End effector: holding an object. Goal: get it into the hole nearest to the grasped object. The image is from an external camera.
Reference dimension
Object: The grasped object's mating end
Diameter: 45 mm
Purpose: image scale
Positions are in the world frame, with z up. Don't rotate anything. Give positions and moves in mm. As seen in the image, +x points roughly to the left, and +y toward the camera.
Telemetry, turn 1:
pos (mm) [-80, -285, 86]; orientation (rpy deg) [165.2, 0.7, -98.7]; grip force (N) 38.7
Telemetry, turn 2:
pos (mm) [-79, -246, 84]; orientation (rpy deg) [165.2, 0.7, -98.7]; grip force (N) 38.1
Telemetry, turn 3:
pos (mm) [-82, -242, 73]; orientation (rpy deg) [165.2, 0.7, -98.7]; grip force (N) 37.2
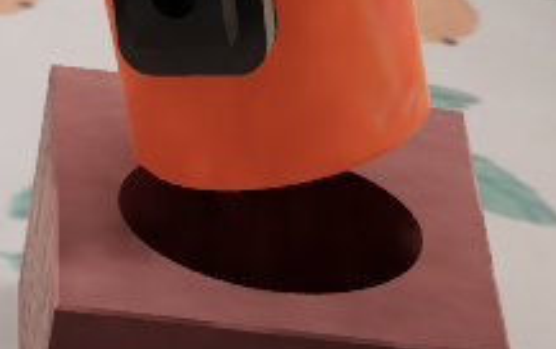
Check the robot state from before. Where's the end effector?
[-82, -242, 73]

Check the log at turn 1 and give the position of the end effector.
[-80, -285, 86]

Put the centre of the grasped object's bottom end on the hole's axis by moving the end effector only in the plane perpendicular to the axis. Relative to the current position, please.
[0, 11, 0]

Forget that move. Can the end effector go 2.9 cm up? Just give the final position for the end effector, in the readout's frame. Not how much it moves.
[-82, -242, 102]

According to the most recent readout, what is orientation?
[165.2, 0.7, -98.7]
